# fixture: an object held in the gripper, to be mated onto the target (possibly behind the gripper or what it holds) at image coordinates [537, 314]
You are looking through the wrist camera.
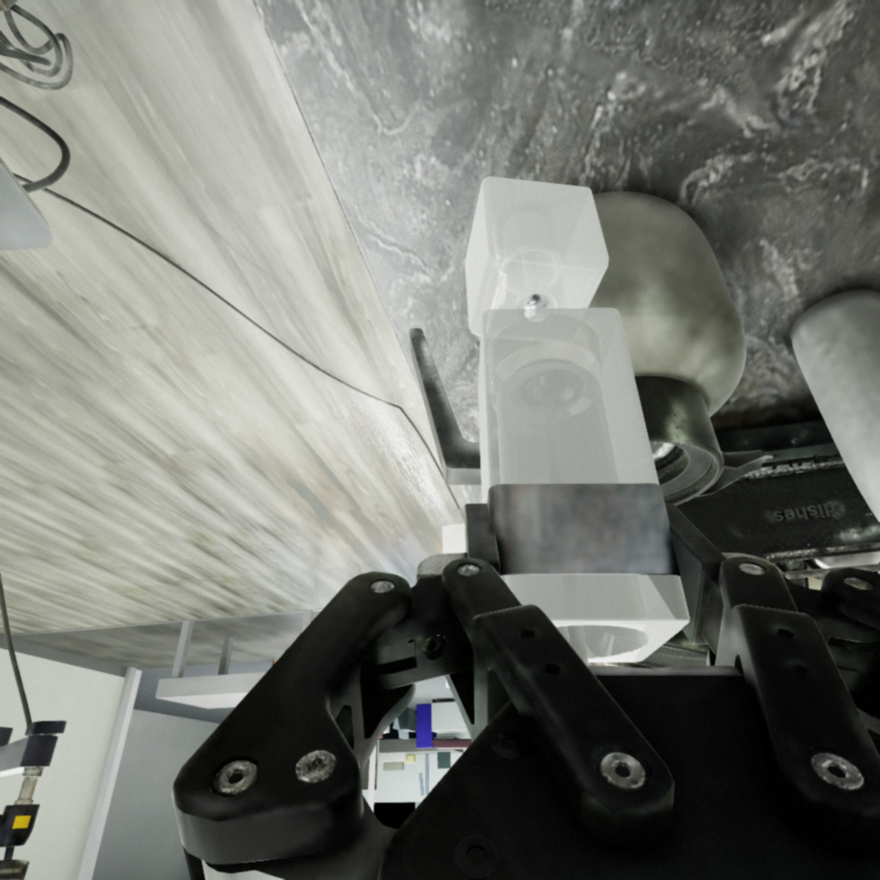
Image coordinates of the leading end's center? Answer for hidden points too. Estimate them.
(542, 353)

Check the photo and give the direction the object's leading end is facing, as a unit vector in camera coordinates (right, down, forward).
[0.01, -0.84, 0.55]

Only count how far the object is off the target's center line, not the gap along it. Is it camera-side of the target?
Yes.

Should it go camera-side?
No.

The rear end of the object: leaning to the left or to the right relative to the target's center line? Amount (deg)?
1° left

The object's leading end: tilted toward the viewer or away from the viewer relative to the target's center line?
Away

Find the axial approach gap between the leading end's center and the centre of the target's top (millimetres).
22.3

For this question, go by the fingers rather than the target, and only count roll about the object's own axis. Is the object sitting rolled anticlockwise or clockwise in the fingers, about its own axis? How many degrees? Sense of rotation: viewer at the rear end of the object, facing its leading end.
0°

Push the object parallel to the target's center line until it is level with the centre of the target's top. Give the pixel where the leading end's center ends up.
(536, 310)
